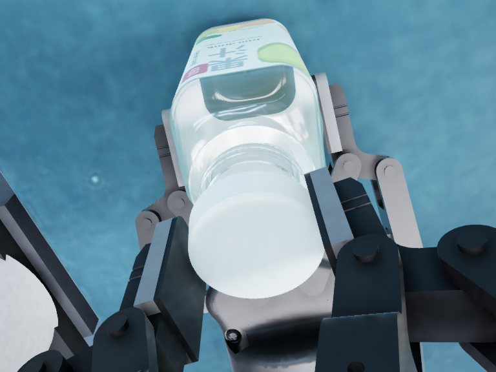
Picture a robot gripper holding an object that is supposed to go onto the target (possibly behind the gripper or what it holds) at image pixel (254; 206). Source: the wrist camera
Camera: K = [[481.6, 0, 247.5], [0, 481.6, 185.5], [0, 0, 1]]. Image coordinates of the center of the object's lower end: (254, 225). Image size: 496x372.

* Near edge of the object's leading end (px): (252, 170)
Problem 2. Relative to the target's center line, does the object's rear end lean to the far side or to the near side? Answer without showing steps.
Far side
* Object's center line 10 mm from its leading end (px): (256, 248)
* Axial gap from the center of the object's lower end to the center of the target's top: 11.4 mm
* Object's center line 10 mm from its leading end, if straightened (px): (255, 245)
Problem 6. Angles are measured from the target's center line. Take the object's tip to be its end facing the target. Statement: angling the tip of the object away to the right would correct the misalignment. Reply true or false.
true
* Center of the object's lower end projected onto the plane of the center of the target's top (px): (253, 206)
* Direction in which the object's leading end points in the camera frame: [-0.05, -0.55, 0.83]
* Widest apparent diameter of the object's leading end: 131 px
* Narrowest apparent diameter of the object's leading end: 102 px
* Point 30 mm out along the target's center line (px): (256, 263)
